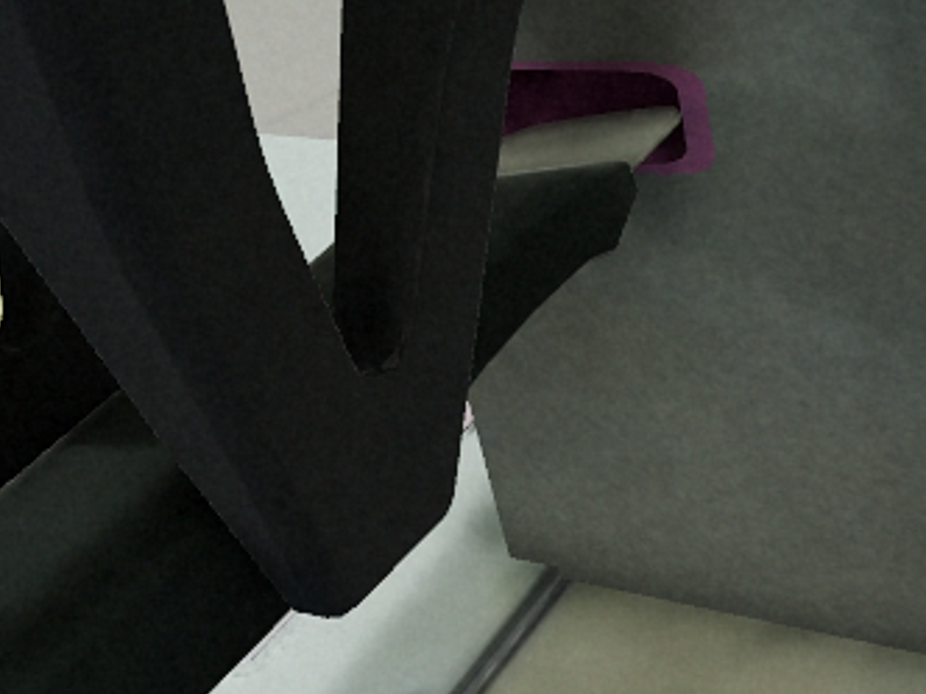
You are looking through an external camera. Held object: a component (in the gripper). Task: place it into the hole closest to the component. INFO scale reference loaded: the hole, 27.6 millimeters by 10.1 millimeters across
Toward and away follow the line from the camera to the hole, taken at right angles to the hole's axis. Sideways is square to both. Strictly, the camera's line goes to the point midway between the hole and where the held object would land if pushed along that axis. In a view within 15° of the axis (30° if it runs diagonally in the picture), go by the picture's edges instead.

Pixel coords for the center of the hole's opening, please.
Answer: (557, 115)
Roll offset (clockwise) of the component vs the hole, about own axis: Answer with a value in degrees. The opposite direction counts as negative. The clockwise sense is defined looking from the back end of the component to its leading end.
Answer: -10
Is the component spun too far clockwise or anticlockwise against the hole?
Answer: anticlockwise
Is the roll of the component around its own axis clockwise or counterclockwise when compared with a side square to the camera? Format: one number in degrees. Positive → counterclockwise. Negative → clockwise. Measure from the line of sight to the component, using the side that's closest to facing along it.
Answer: -29
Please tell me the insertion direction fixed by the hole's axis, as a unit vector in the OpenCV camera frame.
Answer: [0.48, -0.53, 0.70]
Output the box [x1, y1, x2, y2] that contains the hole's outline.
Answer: [432, 68, 689, 166]
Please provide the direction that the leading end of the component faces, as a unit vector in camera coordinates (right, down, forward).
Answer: [0.49, -0.50, 0.71]
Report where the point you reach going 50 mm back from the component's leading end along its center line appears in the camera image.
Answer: (301, 394)
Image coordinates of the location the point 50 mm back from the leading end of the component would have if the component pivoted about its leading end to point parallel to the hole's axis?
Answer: (307, 409)
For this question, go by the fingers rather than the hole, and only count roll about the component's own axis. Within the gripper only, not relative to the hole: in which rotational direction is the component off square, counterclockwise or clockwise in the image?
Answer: Counterclockwise
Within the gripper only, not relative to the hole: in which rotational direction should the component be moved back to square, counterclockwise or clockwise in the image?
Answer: Clockwise
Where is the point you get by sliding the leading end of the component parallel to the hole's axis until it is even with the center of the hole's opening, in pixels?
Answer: (611, 105)
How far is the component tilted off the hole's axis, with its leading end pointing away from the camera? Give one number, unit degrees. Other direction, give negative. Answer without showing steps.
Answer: +1
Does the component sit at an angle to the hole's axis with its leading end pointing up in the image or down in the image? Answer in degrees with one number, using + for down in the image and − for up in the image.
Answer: +1
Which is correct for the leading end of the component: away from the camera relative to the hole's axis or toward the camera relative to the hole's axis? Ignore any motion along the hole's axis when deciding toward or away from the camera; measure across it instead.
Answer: toward
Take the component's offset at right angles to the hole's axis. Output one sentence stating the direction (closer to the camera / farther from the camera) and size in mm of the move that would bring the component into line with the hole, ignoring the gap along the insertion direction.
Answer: Move it 6 mm farther from the camera.
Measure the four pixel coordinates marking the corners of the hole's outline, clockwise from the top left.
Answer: (432, 68), (674, 71), (689, 166), (454, 154)
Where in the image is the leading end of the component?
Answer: (600, 116)
